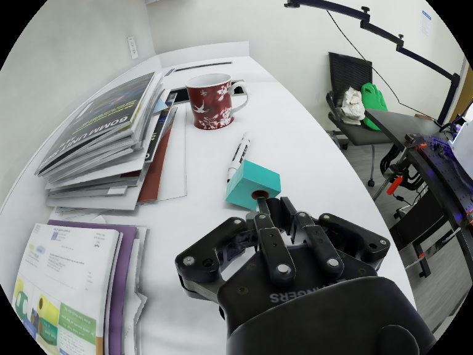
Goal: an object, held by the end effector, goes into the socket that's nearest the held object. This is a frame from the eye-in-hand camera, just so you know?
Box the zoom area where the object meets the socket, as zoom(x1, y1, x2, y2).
zoom(220, 170, 320, 270)
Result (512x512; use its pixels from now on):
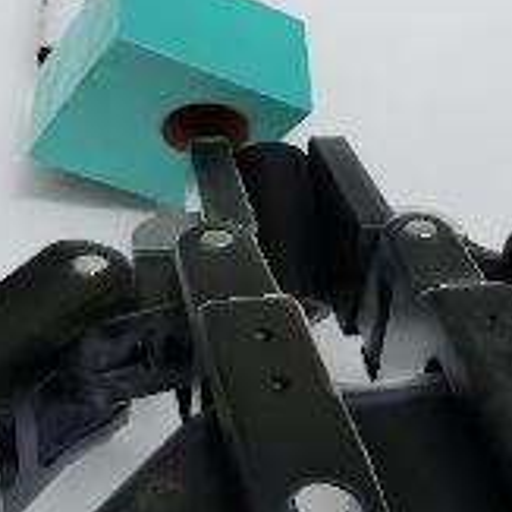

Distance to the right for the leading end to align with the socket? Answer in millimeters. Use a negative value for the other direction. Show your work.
Leading end at [265, 162], socket at [205, 130]
Gap along the axis ≈ 11.6 mm
Pushed straight in, it lands at [263, 115]
Its miss has a component of 58.2 px to the right
Scale that way ≈ 4.84 px/mm
Offset = 58.2 / 4.84 = 12.0 mm
Final answer: -12.0

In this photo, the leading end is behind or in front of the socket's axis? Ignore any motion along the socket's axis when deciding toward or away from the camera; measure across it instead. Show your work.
Leading end at [265, 162], socket at [205, 130]
Gap along the axis ≈ 11.6 mm
Pushed straight in, it lands at [263, 115]
Its miss has a component of 14.1 px toward the viewer
Scale that way ≈ 2.96 px/mm
Offset = 14.1 / 2.96 = 4.8 mm
Final answer: In front

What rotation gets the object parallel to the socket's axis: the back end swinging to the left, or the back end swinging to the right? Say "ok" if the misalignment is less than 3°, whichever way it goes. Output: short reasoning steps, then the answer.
Leading end at [265, 162]
20 mm back along its center line: [277, 255]
If it were straight, that would be at [268, 251]
The difference has a component of 9.1 px to the right
At about 5.4 px/mm, that's 9.1 / 5.4 = 1.7 mm
Its back end leans asin(1.7 / 20) = 5° that way, so its leading end points to the left
Final answer: Left

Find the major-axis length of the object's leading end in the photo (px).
84

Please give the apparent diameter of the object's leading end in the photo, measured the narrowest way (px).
41

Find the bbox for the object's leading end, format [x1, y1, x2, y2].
[223, 140, 307, 182]

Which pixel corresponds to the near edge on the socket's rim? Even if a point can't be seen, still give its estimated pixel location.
[204, 102]

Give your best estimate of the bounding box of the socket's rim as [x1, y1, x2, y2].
[161, 103, 250, 156]

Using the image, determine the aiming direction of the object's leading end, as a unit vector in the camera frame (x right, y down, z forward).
[-0.01, -0.78, 0.62]

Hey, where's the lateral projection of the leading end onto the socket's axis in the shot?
[205, 177]

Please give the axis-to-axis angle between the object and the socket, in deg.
7
